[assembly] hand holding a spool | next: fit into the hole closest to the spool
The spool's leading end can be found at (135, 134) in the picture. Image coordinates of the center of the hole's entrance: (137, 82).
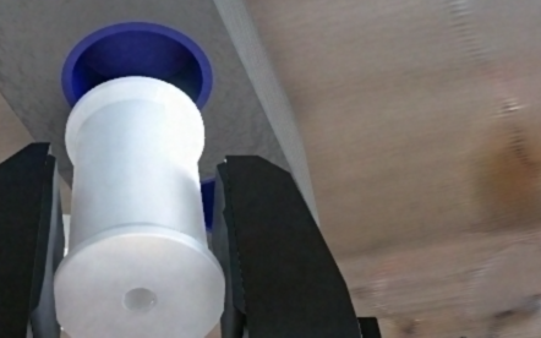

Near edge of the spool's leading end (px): (134, 75)
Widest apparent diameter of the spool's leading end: 138 px
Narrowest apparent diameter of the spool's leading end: 112 px
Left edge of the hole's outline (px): (71, 82)
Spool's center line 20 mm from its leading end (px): (136, 192)
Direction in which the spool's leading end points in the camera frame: [-0.04, -0.54, 0.84]
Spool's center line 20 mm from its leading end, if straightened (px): (134, 204)
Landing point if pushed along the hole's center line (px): (135, 80)
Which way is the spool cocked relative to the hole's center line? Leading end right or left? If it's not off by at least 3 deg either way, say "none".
none
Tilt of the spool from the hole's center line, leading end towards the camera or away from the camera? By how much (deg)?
9 deg away
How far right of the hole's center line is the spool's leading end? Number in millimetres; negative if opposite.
0
